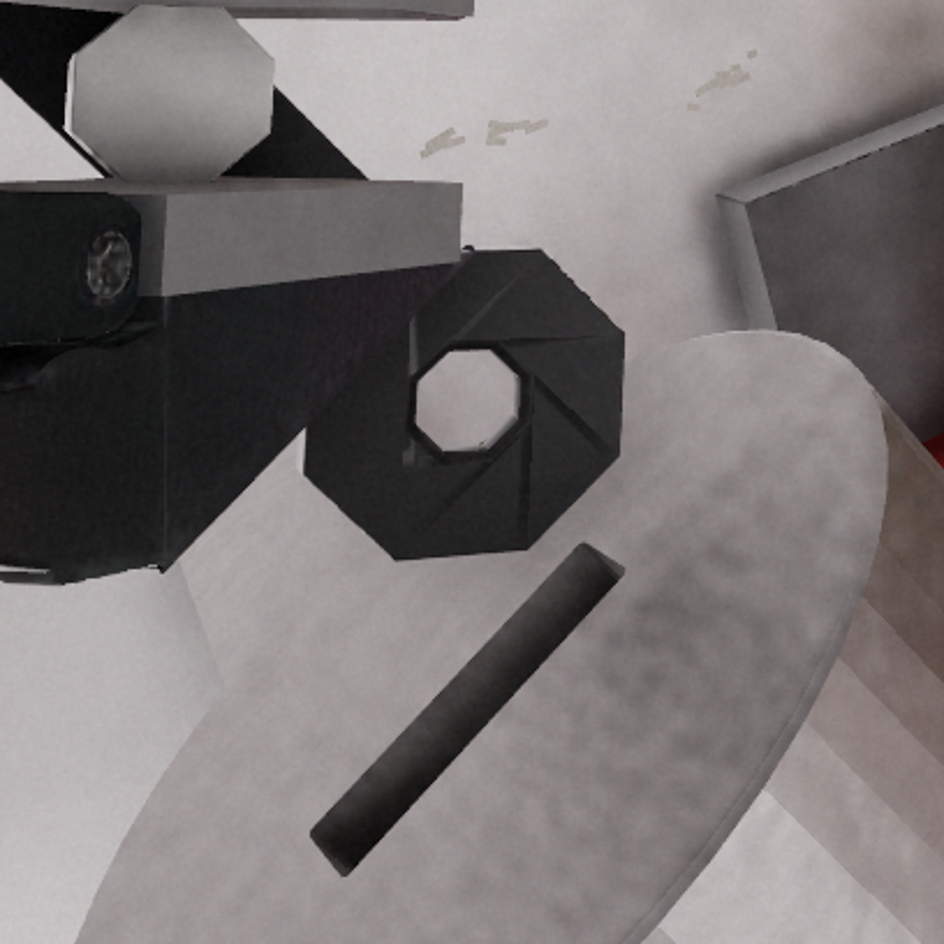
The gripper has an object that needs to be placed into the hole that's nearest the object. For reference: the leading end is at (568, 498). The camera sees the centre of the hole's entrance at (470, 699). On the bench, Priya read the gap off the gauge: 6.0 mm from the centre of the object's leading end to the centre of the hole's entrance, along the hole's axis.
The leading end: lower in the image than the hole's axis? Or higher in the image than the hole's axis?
Higher
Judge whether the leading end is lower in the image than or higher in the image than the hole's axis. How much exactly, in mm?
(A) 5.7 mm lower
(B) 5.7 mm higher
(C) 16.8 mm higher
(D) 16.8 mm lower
C
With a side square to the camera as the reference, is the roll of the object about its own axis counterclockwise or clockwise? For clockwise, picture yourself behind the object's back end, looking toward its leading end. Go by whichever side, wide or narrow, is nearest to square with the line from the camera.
Counterclockwise
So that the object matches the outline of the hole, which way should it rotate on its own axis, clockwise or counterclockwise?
Counterclockwise
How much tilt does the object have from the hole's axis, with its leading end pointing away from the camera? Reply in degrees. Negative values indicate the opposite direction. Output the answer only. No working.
-10.6
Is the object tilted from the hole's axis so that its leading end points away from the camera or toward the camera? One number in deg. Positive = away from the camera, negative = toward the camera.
-10.6
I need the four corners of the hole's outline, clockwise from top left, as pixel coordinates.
(582, 540), (628, 570), (343, 880), (306, 833)
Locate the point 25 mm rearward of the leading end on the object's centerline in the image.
(366, 302)
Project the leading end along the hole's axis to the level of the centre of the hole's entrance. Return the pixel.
(611, 541)
